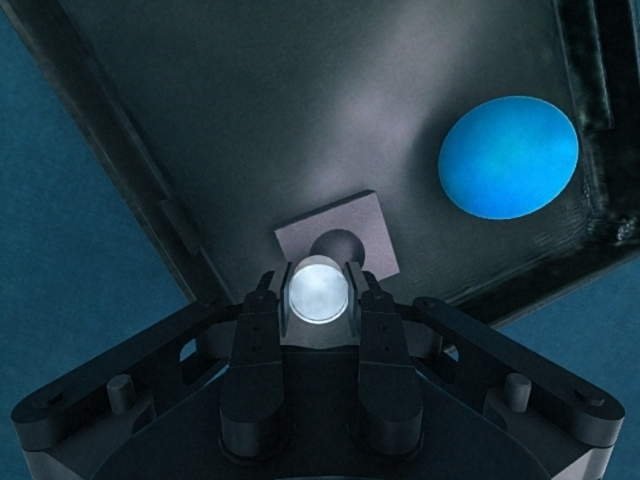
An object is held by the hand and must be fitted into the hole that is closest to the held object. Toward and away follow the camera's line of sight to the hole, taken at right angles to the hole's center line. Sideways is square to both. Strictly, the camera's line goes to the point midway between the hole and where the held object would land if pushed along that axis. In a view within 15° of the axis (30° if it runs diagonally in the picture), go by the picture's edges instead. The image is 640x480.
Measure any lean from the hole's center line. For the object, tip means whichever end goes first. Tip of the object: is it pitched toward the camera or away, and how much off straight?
Away, 6.5°
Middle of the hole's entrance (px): (337, 257)
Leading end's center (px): (318, 279)
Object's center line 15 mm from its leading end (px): (318, 288)
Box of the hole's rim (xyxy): [309, 229, 365, 284]
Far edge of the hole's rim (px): (350, 280)
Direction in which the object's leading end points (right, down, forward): [-0.02, -0.18, 0.98]
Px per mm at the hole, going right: 1.7
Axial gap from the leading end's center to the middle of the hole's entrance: 13 mm
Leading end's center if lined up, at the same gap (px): (342, 263)
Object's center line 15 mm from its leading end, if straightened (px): (322, 289)
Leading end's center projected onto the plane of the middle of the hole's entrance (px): (314, 271)
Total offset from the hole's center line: 16 mm
